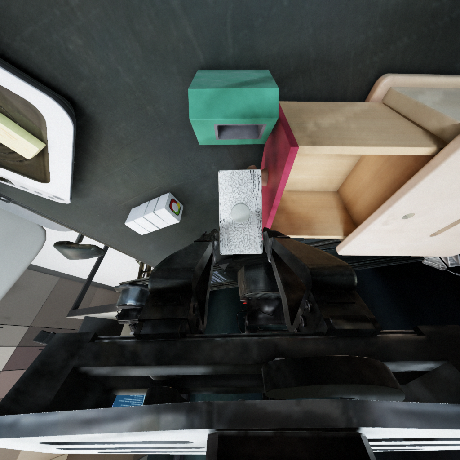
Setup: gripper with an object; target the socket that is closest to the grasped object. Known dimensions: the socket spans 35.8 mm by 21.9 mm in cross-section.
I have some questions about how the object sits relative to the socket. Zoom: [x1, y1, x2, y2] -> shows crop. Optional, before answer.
[140, 70, 330, 260]
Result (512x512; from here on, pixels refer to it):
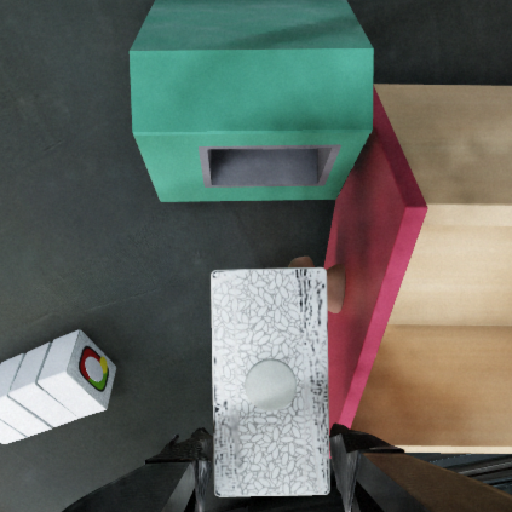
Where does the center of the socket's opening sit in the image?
(267, 167)
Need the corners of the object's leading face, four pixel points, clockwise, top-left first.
(210, 269), (326, 266), (315, 283), (215, 285)
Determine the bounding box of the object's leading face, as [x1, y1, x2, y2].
[210, 266, 326, 285]
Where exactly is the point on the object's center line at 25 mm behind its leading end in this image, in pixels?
(268, 355)
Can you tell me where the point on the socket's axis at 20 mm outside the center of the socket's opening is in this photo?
(268, 234)
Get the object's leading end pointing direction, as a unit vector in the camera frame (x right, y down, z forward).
[-0.02, -1.00, -0.10]
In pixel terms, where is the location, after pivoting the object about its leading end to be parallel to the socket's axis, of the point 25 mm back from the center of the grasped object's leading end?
(268, 355)
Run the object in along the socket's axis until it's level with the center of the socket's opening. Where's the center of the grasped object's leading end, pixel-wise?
(265, 171)
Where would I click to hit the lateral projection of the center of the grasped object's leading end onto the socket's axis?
(268, 274)
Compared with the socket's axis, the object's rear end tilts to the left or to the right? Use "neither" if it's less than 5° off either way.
neither
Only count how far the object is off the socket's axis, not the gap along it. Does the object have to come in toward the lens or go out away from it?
in
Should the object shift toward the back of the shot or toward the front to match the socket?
Toward the front
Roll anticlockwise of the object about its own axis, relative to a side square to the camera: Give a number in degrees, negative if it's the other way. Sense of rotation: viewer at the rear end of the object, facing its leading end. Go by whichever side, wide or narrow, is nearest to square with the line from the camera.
-3
